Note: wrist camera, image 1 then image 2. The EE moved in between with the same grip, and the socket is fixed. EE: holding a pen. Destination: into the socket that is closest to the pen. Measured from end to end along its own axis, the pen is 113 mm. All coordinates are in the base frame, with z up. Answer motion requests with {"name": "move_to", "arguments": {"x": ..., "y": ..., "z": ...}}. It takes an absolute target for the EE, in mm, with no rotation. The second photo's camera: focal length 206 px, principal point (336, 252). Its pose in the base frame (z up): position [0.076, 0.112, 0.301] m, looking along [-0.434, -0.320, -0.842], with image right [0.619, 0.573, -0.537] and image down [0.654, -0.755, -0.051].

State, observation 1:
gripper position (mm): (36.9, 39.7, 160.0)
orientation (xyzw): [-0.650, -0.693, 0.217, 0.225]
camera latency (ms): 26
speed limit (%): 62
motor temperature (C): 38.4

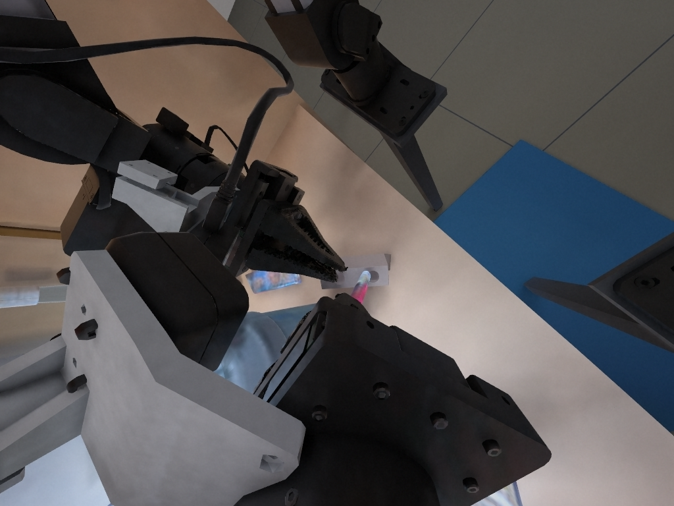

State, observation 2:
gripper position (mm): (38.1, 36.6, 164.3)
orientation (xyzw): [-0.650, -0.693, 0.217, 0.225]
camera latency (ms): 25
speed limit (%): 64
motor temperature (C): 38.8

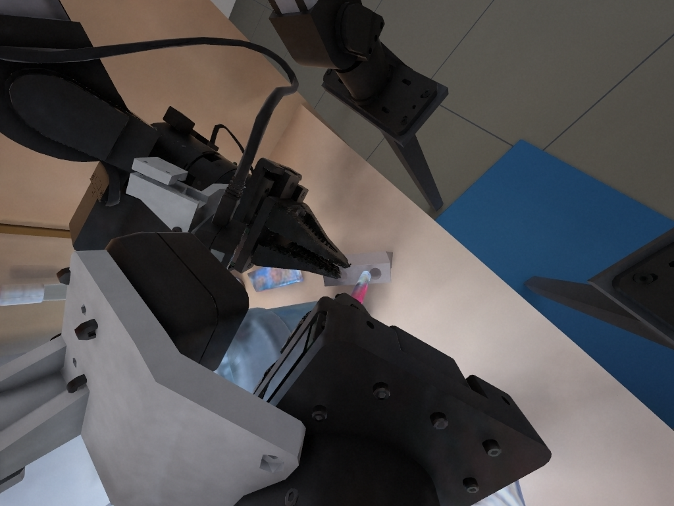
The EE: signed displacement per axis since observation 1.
(1.2, -3.1, 4.3)
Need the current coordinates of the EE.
(38.1, 36.6, 164.3)
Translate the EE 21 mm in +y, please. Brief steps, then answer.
Now at (38.1, 36.6, 164.3)
Move by (0.0, 21.0, 0.0)
x: 38.1 + 0.0 = 38.1
y: 36.6 + 21.0 = 57.6
z: 164.3 + 0.0 = 164.3
Answer: {"name": "move_to", "arguments": {"x": 38.1, "y": 57.6, "z": 164.3}}
